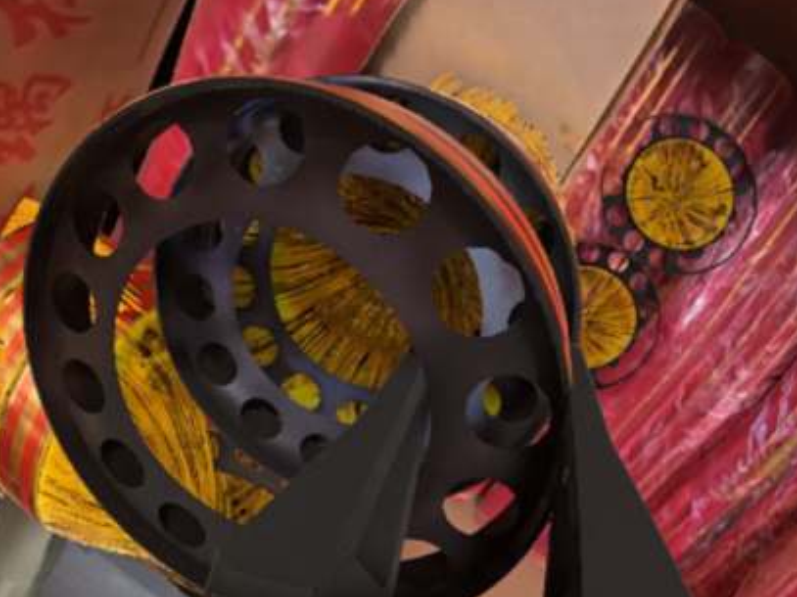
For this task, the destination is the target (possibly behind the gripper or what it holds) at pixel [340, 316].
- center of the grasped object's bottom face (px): [286, 366]
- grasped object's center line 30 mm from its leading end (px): [238, 413]
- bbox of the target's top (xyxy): [152, 75, 581, 507]
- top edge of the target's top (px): [334, 74]
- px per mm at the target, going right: 2.7
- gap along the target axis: 33.9 mm
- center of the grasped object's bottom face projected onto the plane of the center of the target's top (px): [326, 328]
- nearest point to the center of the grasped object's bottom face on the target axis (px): [301, 353]
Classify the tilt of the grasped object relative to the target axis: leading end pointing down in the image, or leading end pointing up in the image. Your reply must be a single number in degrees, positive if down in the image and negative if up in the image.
-1
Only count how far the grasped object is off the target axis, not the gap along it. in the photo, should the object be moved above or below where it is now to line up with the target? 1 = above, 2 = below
1
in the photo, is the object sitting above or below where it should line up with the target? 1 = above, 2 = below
2
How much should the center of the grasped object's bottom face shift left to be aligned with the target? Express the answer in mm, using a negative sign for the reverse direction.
-5.6
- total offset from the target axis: 7.5 mm
